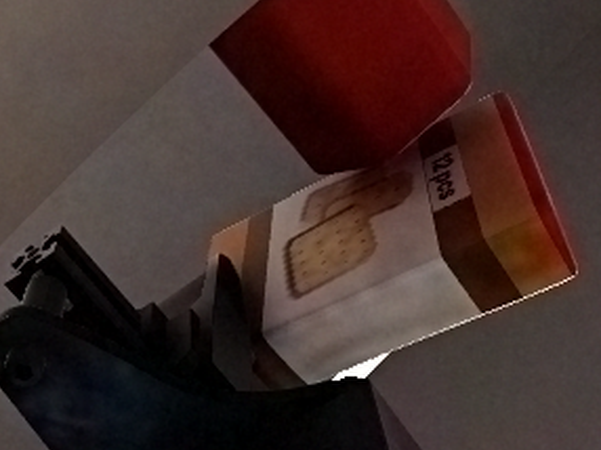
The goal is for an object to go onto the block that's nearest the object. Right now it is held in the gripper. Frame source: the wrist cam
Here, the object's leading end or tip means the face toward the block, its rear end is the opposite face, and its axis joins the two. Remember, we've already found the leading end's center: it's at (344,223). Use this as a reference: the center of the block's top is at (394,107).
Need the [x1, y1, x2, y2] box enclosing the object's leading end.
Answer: [175, 82, 549, 371]

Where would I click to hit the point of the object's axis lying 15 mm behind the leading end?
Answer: (380,275)

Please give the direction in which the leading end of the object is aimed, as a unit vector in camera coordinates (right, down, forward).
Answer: [-0.56, -0.71, -0.42]

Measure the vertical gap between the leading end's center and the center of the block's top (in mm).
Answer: 5.2 mm

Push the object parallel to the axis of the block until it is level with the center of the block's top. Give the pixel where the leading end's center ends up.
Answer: (329,205)

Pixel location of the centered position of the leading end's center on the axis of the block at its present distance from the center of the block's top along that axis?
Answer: (408,125)

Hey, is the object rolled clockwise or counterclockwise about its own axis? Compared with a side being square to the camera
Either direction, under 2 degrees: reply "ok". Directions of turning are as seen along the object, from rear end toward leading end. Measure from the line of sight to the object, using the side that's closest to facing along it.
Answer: Counterclockwise

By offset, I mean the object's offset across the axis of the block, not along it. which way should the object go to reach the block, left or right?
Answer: right

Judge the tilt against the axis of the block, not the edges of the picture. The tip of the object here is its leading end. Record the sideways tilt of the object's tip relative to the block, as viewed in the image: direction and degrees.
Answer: Right, 5°

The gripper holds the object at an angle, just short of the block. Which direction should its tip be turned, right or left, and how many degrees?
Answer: Left, 5 degrees

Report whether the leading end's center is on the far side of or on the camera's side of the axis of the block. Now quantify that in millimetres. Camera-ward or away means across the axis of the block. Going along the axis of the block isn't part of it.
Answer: Camera's side, 18.2 mm
